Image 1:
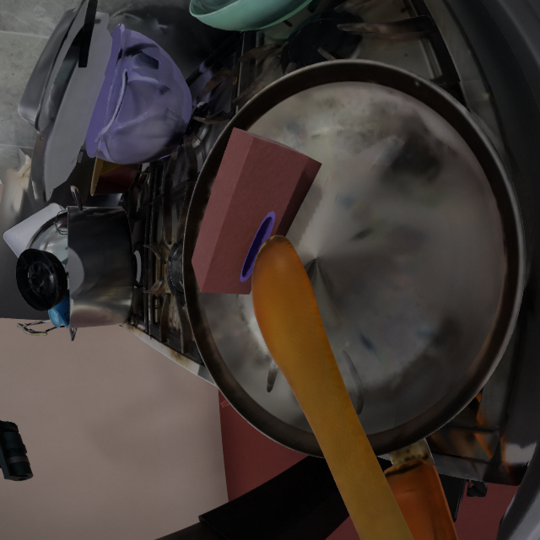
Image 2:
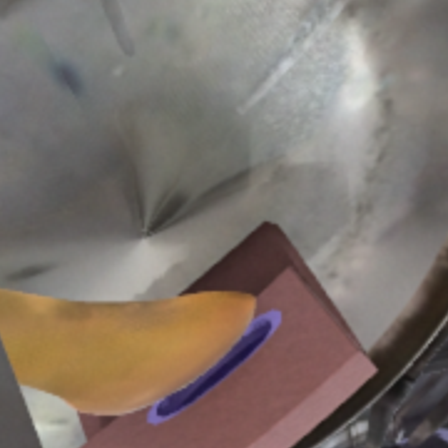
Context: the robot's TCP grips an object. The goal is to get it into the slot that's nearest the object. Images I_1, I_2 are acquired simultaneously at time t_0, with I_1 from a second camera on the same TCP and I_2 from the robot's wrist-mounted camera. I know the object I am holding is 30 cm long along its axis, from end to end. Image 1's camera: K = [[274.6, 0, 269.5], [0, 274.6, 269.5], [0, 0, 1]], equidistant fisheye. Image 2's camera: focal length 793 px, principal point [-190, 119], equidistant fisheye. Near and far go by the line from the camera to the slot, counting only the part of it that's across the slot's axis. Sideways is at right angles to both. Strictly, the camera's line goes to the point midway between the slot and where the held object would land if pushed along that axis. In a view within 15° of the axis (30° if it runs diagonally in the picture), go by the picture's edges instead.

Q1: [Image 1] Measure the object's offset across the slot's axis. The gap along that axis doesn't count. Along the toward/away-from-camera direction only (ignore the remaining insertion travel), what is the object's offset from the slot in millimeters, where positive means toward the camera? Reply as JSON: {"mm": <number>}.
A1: {"mm": -1.7}
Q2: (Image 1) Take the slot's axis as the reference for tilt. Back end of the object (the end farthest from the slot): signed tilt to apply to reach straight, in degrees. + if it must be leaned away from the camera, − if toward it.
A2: 9°
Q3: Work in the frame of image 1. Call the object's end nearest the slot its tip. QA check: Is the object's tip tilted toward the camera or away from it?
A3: The tip is tilted 9° away from the camera.
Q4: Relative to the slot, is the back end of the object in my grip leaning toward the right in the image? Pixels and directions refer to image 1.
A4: No
